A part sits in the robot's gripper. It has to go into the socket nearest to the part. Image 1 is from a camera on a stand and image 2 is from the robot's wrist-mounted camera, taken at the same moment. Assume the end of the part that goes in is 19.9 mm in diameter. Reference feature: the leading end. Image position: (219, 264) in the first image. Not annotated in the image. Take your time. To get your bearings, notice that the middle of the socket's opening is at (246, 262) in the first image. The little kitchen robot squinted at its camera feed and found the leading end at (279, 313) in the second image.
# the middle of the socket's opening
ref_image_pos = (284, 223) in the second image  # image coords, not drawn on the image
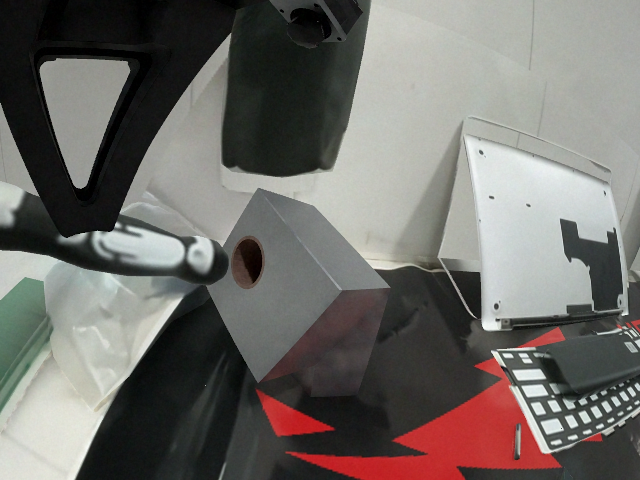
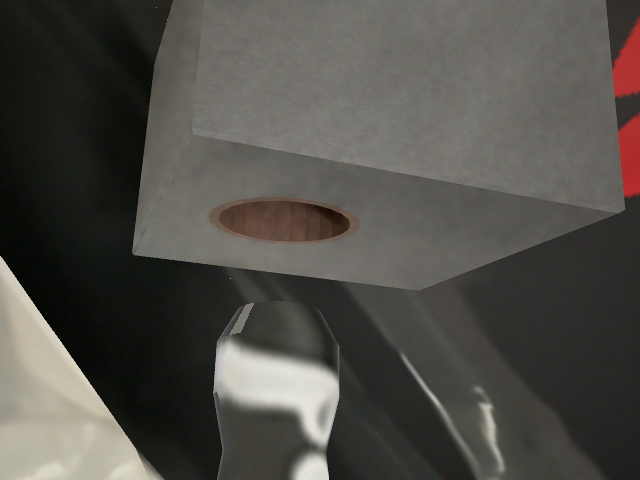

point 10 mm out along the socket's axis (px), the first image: (229, 260)
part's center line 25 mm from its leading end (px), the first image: (170, 255)
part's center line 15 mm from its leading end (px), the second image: (276, 404)
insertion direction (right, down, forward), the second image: [0.04, -0.96, 0.28]
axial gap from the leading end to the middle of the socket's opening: 15 mm
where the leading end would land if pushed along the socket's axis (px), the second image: (284, 226)
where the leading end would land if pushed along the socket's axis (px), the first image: (245, 266)

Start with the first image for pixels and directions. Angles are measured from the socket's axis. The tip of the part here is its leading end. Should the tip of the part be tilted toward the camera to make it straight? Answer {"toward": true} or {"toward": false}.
{"toward": true}

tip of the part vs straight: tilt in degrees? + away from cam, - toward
+3.2°

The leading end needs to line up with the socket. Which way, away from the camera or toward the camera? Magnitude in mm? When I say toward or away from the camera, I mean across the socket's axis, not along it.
1 mm toward
